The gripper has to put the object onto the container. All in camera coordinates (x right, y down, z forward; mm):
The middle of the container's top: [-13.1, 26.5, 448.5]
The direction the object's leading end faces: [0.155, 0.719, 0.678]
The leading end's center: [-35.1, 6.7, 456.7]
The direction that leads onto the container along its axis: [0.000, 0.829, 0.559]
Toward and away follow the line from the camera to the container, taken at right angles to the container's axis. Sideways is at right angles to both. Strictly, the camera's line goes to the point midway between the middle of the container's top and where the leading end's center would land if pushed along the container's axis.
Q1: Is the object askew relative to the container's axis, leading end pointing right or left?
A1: right
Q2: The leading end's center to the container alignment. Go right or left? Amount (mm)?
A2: 20.7 mm right
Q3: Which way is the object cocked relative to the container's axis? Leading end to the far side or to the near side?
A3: far side
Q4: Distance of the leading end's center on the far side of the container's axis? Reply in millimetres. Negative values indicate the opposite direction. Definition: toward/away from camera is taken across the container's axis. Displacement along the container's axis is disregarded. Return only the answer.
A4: 19.3
